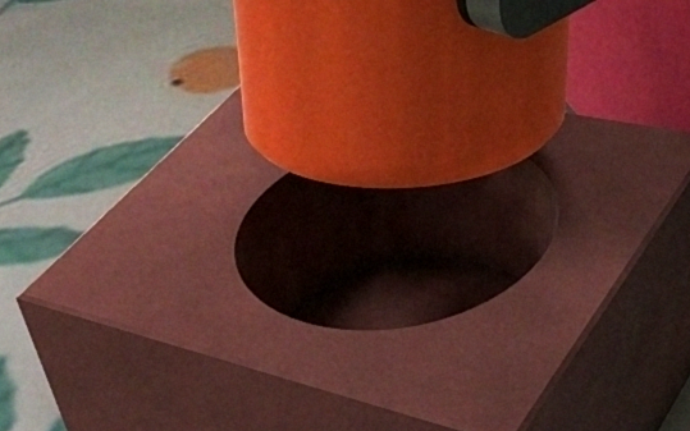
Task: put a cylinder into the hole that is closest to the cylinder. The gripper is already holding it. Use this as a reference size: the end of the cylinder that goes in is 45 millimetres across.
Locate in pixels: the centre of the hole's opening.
(392, 223)

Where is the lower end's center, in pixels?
(402, 120)

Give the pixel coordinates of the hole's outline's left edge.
(231, 247)

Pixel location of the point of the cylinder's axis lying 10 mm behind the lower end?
(402, 51)

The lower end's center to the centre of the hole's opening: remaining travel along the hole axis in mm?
10.2 mm

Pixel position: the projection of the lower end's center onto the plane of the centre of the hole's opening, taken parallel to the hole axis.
(410, 181)

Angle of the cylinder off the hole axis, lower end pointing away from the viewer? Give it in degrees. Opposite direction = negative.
-8.1

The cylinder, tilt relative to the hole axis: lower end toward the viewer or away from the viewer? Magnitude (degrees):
toward, 8.1°

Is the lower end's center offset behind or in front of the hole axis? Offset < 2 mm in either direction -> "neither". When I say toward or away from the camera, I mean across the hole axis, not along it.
behind

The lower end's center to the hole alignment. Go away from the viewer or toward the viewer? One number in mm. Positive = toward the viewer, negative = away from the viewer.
9.6

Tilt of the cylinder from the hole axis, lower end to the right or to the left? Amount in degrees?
left, 6.1°

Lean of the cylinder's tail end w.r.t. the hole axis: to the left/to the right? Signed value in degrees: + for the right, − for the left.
6.1
